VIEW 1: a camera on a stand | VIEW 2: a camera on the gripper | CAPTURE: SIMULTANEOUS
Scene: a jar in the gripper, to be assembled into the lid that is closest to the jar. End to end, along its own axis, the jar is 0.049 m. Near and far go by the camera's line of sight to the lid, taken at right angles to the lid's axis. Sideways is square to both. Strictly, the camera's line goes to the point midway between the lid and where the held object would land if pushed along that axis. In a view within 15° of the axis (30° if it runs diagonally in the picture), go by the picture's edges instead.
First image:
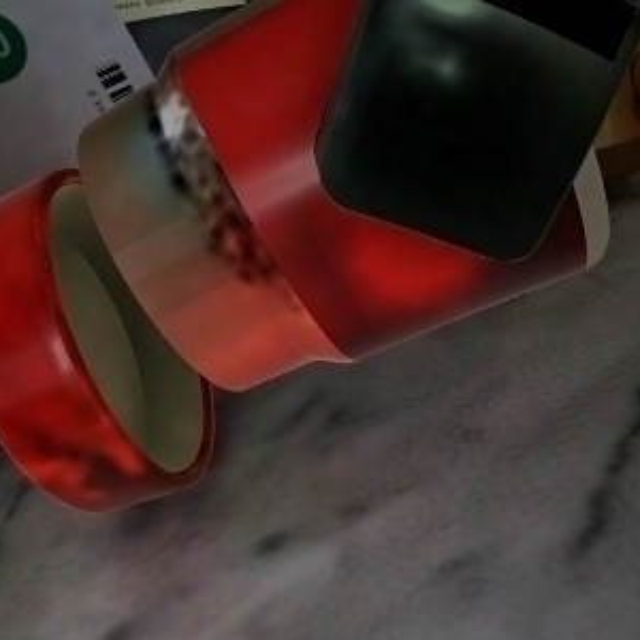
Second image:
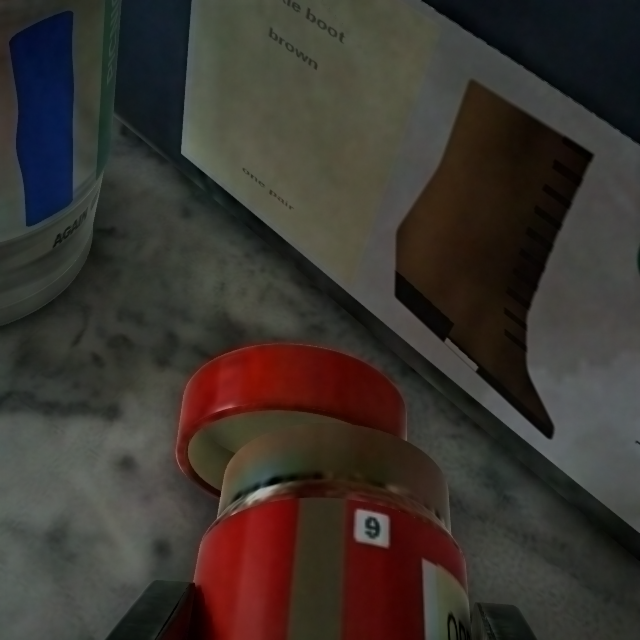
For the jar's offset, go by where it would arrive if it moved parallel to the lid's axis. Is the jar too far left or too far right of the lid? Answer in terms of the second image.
right

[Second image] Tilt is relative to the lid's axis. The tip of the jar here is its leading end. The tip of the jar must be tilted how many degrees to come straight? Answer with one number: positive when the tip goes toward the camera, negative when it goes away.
+7°

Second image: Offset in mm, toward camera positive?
3.5 mm
